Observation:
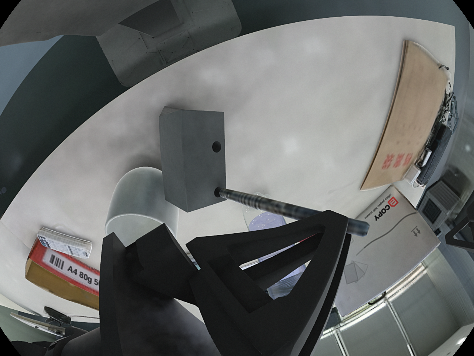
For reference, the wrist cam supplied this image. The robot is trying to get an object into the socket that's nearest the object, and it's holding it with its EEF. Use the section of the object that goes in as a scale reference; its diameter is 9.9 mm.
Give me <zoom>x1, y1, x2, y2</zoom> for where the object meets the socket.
<zoom>180, 150, 280, 250</zoom>
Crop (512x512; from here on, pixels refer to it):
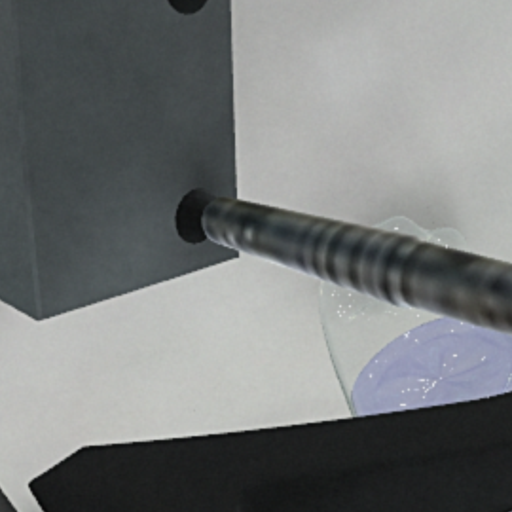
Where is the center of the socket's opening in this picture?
(197, 215)
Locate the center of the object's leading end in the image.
(216, 218)
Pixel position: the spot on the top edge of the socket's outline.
(205, 188)
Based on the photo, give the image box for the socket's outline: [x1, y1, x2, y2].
[175, 187, 219, 244]
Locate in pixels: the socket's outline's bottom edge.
(189, 243)
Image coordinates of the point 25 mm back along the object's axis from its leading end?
(307, 243)
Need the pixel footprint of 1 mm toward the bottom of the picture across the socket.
5.4
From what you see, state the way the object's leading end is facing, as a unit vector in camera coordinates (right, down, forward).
[-0.65, -0.11, 0.75]
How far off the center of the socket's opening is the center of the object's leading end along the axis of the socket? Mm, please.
5.2 mm
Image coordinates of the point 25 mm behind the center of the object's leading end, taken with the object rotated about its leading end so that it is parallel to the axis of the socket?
(315, 247)
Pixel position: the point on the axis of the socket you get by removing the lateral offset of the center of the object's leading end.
(215, 221)
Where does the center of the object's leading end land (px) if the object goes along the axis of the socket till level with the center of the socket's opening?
(198, 212)
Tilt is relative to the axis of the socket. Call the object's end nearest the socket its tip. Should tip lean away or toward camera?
toward
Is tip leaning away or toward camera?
away
